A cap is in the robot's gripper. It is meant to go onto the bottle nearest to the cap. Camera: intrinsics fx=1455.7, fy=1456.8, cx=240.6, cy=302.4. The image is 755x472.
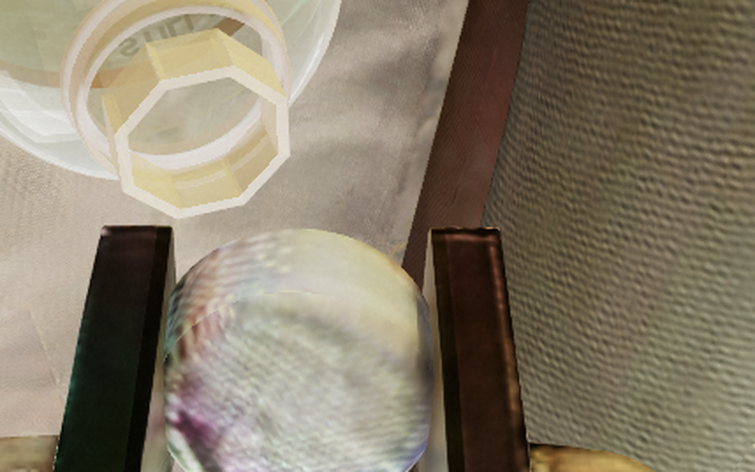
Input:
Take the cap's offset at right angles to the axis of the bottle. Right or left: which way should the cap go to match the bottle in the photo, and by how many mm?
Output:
Left, 1 mm
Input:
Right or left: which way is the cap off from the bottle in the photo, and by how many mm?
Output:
Right, 1 mm
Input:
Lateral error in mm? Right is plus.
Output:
1 mm
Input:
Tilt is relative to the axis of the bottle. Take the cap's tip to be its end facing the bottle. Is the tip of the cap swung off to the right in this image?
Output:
Yes.
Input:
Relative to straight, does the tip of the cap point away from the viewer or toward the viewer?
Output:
away
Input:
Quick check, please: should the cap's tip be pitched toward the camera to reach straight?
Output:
Yes
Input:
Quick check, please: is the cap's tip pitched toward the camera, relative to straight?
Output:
No
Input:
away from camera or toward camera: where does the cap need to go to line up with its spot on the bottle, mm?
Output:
away from camera, 2 mm
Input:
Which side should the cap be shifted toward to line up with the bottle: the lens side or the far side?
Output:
the far side
